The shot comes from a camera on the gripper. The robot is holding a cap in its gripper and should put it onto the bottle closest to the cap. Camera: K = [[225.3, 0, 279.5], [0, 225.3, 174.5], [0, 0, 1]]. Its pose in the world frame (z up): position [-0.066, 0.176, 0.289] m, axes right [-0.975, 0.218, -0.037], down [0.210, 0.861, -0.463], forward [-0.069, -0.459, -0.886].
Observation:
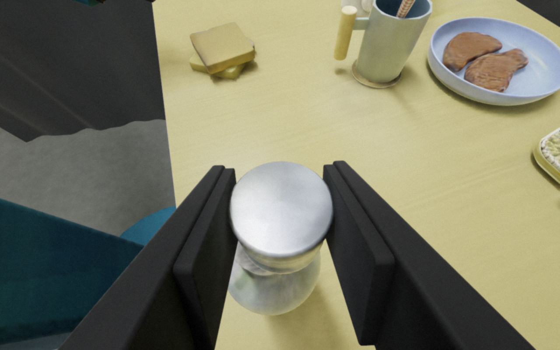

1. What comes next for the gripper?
Swing the cap's upper end 5.8° toward the bottom of the picture, pivoting on its bottom. Move the cap 9 mm to the left and 1 mm toward the top of the picture. Then push it straight on.
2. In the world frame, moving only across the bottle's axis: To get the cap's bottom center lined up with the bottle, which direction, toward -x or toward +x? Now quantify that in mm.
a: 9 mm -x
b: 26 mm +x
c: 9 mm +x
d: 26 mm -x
c
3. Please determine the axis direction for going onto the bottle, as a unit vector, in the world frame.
[0.00, 0.00, -1.00]
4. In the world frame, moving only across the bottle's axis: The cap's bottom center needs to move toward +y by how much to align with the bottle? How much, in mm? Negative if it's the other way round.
-3
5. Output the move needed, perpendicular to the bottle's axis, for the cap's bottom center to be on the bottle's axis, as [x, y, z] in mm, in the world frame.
[8.9, -3.3, 0.0]
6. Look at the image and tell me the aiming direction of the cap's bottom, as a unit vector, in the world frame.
[0.04, 0.09, -0.99]
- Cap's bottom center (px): (281, 230)
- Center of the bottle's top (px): (260, 236)
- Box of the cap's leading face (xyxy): [240, 194, 323, 274]
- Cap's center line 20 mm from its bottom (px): (280, 205)
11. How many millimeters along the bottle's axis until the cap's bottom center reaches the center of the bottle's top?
Can't tell exactly from nearly end-on: about 12 to 23 mm. A side view would help.
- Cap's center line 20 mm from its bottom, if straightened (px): (279, 212)
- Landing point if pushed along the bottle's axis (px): (282, 239)
